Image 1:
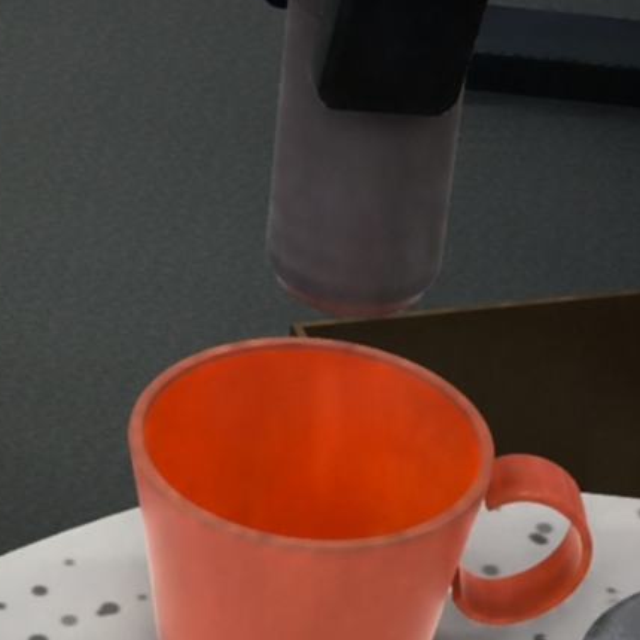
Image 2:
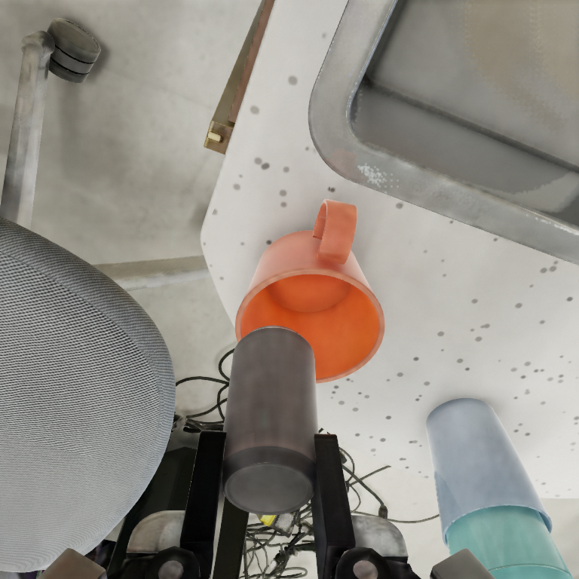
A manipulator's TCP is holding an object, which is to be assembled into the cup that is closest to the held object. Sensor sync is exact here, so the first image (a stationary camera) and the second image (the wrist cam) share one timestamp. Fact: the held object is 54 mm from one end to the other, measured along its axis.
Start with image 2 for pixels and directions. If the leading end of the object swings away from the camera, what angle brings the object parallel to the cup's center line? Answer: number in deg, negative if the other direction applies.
0
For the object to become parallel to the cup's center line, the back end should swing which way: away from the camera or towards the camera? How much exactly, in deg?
0°
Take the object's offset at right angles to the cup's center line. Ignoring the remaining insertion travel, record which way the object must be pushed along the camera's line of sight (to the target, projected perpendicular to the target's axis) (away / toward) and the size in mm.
Away, 8.7 mm
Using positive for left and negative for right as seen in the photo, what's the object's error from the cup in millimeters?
+13.0 mm
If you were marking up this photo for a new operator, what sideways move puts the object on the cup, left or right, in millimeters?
Right, 13.0 mm
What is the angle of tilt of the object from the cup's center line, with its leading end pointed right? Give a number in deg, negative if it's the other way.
0
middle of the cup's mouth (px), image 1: [312, 436]
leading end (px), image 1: [351, 276]
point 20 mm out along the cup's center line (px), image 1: [323, 330]
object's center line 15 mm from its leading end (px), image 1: [360, 195]
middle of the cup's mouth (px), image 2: [309, 331]
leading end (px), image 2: [274, 351]
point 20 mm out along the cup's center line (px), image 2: [311, 368]
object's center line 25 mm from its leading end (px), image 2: [271, 406]
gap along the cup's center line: 20.8 mm
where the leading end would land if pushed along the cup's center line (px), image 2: [275, 314]
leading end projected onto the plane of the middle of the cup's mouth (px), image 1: [339, 385]
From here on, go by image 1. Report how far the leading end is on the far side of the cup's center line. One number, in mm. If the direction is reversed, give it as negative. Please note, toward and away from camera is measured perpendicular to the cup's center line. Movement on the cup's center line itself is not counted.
15.3
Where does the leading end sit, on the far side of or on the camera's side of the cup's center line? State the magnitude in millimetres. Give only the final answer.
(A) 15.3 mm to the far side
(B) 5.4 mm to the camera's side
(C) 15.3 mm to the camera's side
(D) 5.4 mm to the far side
A
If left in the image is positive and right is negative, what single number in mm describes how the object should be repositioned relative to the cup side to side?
+3.5 mm
